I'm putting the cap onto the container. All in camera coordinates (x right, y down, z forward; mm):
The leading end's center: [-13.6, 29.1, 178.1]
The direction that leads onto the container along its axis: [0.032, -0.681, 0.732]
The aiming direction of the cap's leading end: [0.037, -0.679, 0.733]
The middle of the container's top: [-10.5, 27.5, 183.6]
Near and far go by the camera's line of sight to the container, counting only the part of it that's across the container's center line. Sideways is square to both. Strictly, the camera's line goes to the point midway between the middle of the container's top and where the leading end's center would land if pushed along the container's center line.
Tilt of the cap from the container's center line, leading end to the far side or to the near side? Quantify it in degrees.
0 degrees
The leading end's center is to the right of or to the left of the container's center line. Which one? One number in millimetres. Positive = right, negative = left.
-3
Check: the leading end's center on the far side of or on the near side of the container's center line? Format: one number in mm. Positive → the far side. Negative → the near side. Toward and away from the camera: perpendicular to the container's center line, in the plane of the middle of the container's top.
-2
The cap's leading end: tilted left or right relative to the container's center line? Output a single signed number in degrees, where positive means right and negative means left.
0
